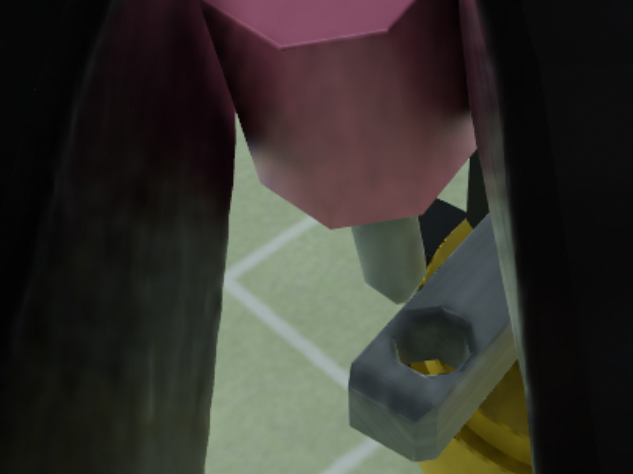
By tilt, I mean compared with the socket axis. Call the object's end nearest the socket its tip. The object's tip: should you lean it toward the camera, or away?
toward
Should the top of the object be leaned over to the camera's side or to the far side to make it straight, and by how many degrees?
To the far side, 18 degrees.
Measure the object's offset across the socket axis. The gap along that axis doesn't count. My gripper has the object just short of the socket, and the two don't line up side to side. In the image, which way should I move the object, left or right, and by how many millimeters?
Right, 2.8 mm
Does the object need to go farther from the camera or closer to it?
Farther from the camera, by 4.3 mm.
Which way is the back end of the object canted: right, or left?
It's canted left.
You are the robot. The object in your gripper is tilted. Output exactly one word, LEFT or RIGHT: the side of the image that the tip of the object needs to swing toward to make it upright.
LEFT
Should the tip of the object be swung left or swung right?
It should be swung left.
